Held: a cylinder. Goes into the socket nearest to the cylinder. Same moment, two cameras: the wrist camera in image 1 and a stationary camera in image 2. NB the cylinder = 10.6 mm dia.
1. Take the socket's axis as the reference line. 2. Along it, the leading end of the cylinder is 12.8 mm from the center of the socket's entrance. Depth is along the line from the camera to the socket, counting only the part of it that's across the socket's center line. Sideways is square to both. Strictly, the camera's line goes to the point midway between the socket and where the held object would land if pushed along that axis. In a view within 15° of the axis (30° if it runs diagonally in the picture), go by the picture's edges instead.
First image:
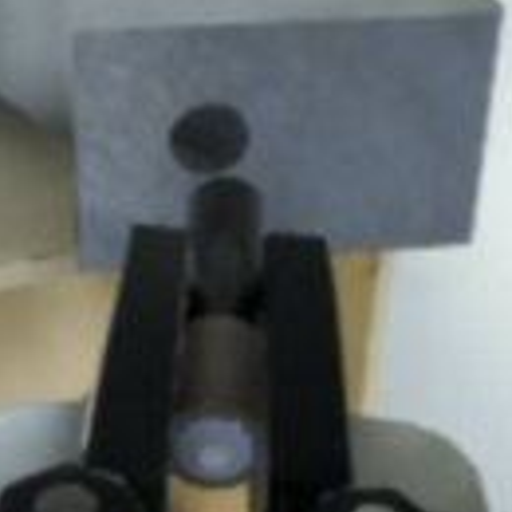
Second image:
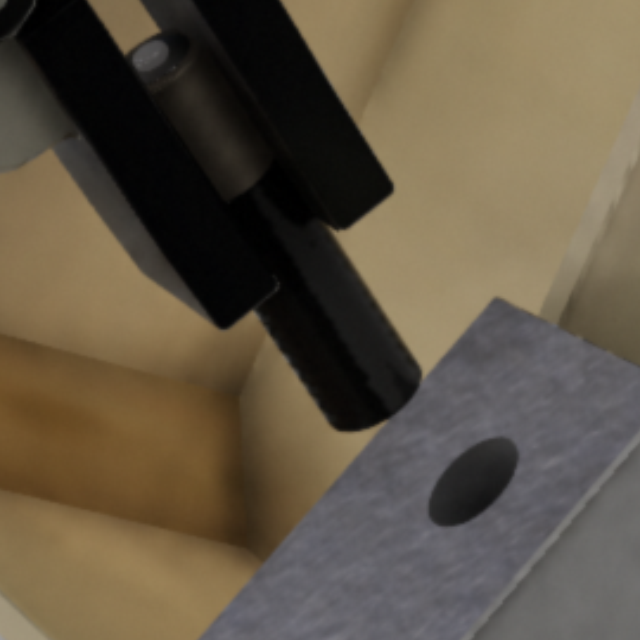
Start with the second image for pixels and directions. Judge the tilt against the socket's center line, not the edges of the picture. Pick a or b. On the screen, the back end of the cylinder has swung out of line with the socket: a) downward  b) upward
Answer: b

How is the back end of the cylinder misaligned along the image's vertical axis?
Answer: Tilted up

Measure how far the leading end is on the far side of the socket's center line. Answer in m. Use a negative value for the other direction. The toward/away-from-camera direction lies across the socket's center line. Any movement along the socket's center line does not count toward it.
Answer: 0.0032

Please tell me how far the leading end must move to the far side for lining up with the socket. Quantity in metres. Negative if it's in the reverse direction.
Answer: -0.0032

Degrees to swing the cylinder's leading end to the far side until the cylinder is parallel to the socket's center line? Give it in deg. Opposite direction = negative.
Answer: -1.2
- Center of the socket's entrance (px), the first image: (209, 139)
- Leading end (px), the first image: (225, 211)
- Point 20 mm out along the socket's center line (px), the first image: (231, 221)
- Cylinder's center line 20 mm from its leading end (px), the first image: (221, 302)
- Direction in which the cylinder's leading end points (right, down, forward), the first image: [0.02, -0.39, 0.92]
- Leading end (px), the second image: (375, 396)
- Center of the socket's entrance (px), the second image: (473, 481)
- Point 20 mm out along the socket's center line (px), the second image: (346, 356)
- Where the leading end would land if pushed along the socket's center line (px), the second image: (456, 476)
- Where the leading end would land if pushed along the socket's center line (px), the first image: (211, 159)

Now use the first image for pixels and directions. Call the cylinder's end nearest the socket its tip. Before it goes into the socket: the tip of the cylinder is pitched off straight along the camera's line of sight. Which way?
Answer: Away from the lens

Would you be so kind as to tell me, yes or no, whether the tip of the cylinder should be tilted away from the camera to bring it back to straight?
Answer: No
